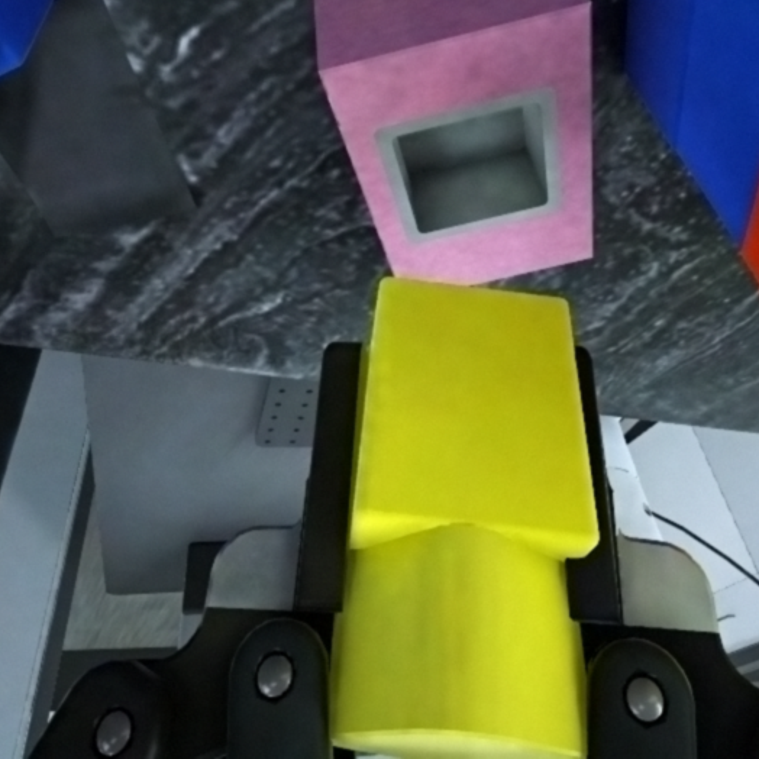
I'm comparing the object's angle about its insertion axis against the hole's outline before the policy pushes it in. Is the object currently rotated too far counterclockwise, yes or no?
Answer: No.
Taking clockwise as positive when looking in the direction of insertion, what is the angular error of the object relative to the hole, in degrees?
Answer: 19°
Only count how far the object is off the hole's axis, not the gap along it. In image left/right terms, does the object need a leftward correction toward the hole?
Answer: No
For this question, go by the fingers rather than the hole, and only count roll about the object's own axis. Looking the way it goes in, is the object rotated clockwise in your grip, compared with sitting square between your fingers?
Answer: Yes
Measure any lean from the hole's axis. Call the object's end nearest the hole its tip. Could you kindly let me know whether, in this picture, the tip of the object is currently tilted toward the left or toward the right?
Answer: The tip is tilted toward the right.
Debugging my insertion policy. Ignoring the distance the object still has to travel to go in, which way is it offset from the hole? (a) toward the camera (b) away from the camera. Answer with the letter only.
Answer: a
